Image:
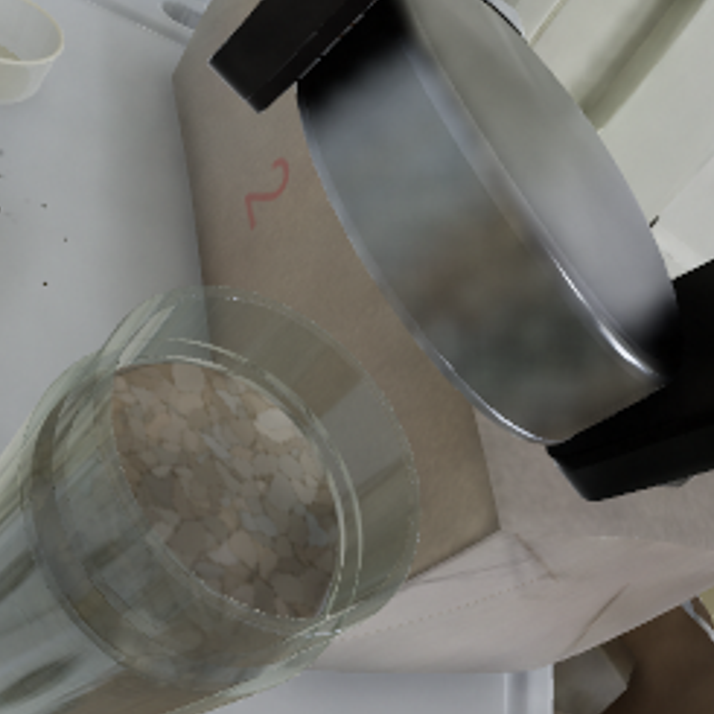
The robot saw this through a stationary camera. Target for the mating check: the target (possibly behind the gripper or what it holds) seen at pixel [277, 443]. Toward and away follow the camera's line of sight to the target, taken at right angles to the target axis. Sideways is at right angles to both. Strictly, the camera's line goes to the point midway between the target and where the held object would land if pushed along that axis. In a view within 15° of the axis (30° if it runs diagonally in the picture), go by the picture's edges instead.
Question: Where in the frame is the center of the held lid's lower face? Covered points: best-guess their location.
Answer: (461, 225)

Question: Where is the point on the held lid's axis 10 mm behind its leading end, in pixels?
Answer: (539, 166)

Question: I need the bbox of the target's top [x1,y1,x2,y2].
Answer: [93, 282, 421, 637]

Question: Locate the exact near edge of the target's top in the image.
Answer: (151, 553)

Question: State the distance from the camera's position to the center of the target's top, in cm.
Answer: 8.0 cm

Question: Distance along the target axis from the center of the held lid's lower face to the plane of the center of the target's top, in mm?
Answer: 22.1 mm

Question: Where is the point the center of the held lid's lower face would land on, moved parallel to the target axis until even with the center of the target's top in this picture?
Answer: (334, 357)

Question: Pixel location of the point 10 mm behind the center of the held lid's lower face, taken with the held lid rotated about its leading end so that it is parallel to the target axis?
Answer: (526, 151)

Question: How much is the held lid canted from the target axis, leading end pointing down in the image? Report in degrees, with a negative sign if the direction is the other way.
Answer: -10

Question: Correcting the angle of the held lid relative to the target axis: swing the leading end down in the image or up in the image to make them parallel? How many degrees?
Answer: down, 10°

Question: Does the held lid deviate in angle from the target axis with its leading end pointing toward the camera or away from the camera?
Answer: toward

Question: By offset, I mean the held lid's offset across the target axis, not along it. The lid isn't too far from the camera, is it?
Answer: Yes, it is.

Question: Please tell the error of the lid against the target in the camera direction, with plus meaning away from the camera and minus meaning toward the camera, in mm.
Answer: +16.1 mm
